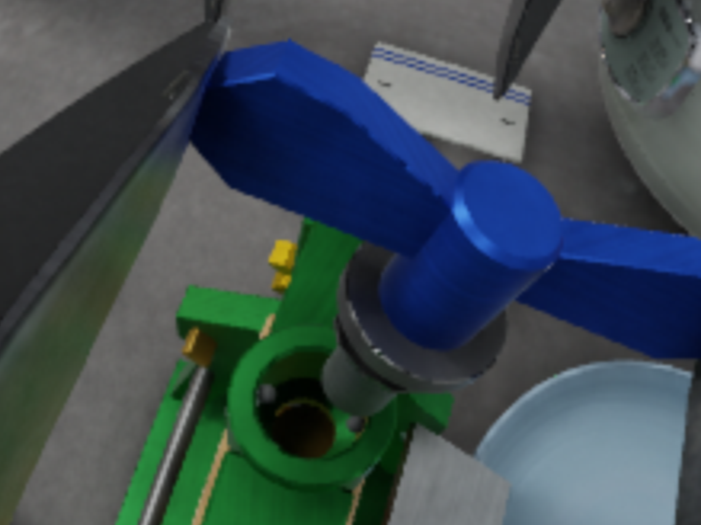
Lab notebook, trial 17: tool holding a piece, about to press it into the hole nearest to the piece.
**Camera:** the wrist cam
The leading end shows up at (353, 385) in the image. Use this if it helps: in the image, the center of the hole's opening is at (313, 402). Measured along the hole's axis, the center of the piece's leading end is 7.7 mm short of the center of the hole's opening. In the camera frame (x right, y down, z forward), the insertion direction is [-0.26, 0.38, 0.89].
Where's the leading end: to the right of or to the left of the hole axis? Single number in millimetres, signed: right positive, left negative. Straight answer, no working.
5.1

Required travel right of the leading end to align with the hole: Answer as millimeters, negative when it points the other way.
-5.1

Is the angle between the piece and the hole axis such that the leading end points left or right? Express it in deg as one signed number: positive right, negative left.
-8.3

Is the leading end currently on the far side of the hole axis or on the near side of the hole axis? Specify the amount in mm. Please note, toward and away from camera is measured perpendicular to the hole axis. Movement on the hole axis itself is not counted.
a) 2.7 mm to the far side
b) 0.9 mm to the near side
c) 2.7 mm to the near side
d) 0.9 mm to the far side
a

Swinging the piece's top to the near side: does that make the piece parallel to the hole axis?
Yes

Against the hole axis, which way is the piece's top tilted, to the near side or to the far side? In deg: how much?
Far side, 7.9 deg
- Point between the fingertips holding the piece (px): (502, 172)
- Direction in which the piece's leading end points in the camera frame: [-0.43, 0.43, 0.79]
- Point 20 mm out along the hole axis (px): (328, 361)
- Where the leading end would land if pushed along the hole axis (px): (346, 400)
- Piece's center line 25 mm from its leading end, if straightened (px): (383, 326)
